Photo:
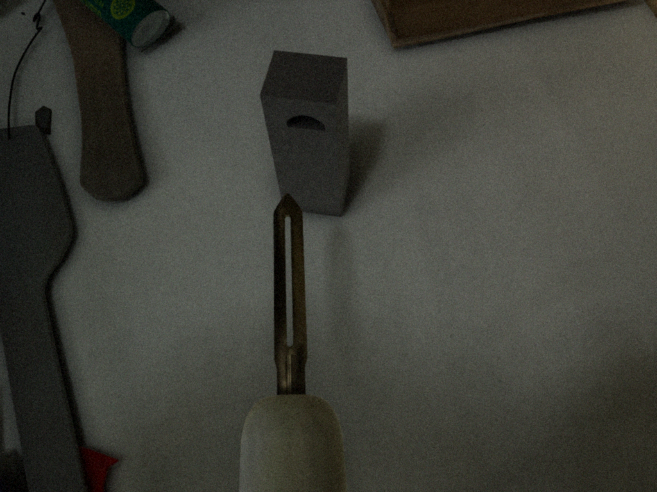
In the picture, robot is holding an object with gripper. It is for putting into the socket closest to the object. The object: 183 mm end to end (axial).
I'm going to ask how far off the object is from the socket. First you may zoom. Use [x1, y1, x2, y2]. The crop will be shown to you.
[180, 50, 390, 260]
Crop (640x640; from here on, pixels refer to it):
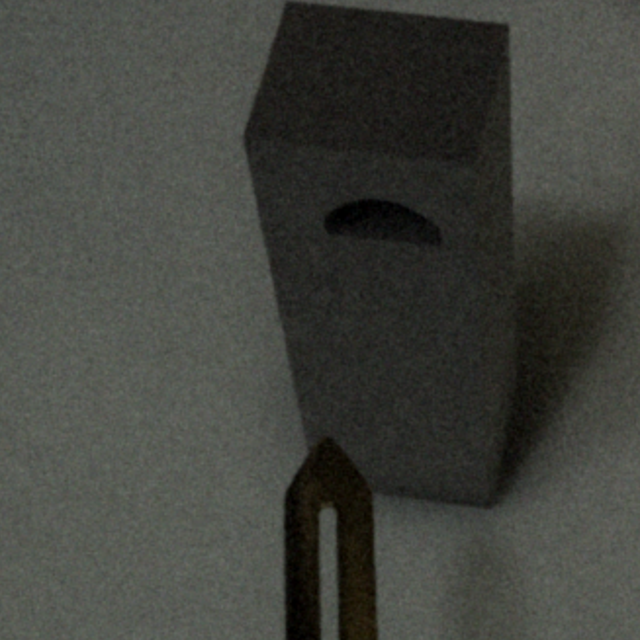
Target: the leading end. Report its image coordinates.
(326, 437)
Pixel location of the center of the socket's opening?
(381, 220)
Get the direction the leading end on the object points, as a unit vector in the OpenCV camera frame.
[-0.05, -0.89, 0.46]
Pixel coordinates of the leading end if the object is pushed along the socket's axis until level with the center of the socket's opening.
(383, 221)
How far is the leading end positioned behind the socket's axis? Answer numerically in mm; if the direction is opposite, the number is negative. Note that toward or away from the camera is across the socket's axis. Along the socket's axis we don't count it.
0.2
